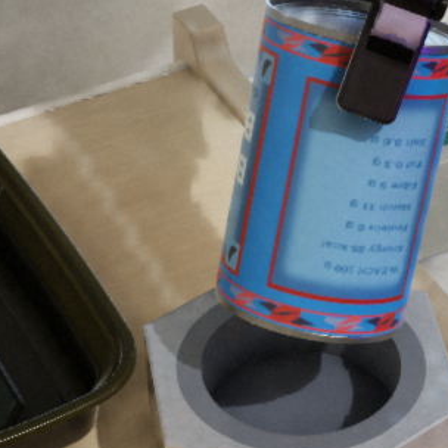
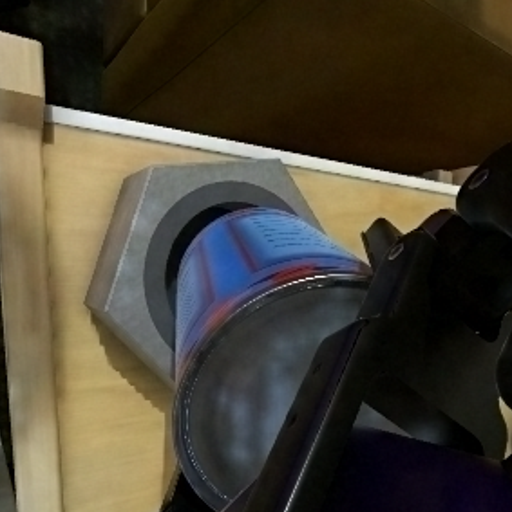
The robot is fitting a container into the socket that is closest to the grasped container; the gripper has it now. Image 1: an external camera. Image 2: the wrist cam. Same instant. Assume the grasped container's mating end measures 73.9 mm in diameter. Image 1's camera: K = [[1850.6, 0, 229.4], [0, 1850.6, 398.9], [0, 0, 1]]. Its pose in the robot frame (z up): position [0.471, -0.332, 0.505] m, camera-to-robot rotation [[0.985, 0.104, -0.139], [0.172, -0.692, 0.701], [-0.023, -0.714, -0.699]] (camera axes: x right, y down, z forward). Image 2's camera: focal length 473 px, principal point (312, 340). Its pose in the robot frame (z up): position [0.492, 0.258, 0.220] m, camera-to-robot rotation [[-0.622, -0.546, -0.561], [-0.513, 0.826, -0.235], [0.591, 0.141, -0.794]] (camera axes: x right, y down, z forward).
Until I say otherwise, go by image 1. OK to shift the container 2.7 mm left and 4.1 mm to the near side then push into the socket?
No. Tilt the container's rear end 11° left and 23° to the near side, pivoting on its leading end. Then make that move, and slide it straight in.
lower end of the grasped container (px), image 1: (308, 307)
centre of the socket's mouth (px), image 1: (300, 364)
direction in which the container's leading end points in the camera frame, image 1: [-0.17, 0.91, 0.37]
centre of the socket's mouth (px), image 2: (241, 281)
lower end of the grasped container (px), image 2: (259, 289)
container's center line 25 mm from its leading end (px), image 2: (269, 306)
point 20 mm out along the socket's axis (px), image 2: (261, 283)
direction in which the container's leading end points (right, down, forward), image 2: [-0.25, -0.39, 0.89]
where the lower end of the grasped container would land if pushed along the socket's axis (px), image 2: (233, 286)
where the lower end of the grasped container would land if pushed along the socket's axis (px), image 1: (307, 356)
